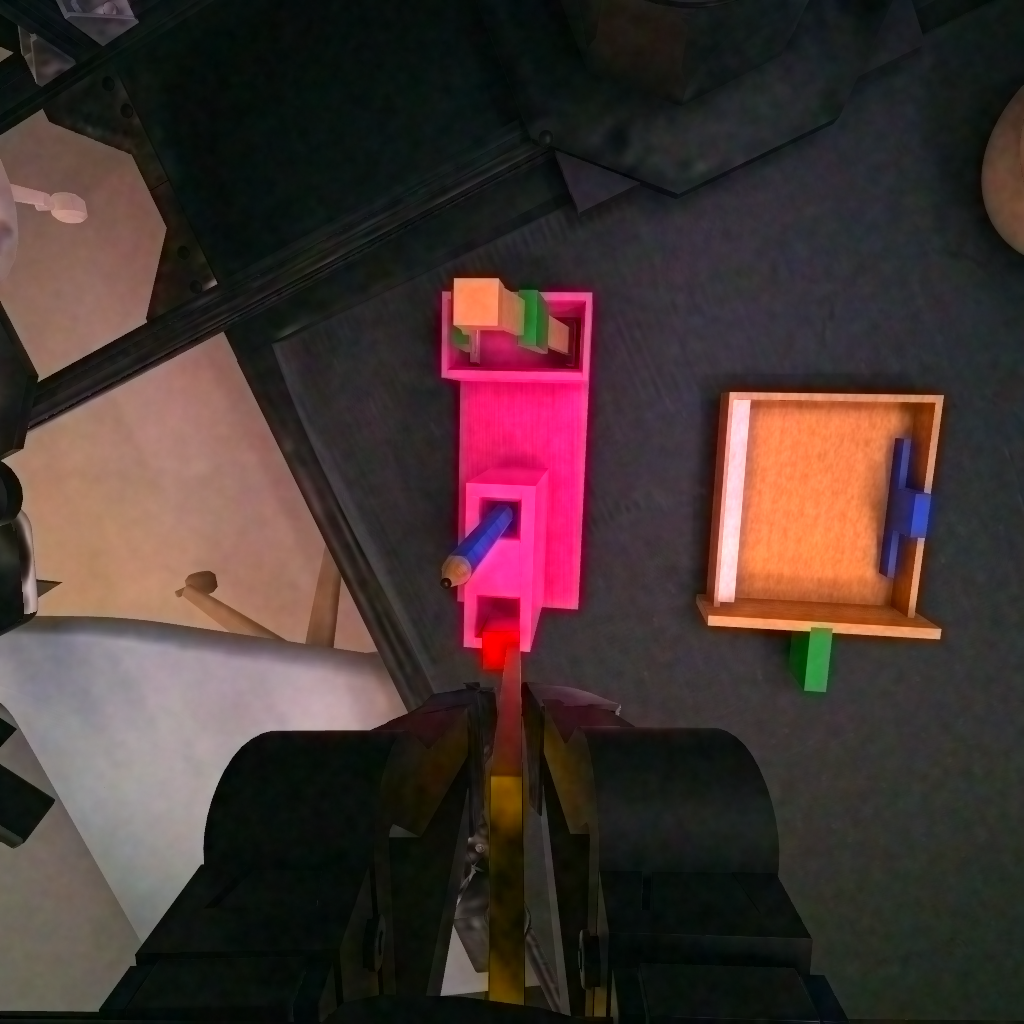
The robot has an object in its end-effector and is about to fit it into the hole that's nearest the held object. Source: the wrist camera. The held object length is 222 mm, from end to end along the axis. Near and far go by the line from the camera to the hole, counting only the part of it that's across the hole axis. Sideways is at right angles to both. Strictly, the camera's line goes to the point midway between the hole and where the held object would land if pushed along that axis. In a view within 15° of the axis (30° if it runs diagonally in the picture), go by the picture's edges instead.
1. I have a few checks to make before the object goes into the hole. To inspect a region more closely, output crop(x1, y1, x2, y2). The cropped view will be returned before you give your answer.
crop(430, 570, 570, 710)
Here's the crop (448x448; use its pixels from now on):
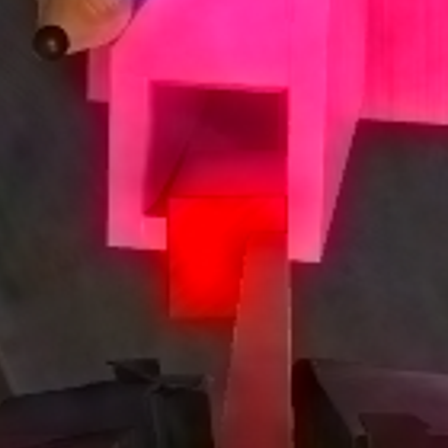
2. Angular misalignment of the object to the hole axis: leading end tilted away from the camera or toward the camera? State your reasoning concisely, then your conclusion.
If it were straight, the object would be seen about 22° from end-on
It's seen about 7° from end-on
Its tail end leans 22 - 7 = 15° toward the camera, so its leading end points away from the camera
Answer: Away
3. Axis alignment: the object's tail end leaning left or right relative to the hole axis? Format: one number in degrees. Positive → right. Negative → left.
1
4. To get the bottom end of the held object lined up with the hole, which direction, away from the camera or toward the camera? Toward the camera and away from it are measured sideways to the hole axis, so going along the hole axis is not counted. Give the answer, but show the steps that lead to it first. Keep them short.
Leading end at (238,200), hole at (215,151)
Gap along the axis ≈ 5.6 mm
Pushed straight in, it lands at (243,187)
Its miss has a component of 21.8 px away from the camera
Scale that way ≈ 6.05 px/mm
Offset = 21.8 / 6.05 = 3.6 mm
Answer: Toward
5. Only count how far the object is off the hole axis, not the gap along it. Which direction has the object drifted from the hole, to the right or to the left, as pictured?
It has drifted to the right.
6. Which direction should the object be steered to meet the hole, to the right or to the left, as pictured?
It should be steered to the left.
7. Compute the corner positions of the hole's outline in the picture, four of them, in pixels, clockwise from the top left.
(147,79), (287,88), (283,223), (144,213)
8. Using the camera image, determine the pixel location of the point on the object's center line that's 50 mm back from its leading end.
(229,245)
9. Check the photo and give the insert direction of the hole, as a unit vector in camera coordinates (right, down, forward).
[0.13, -0.17, 0.98]
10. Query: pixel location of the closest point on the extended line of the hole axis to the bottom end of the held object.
(209,163)
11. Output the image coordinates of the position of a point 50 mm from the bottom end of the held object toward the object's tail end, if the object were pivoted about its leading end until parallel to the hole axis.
(183,338)
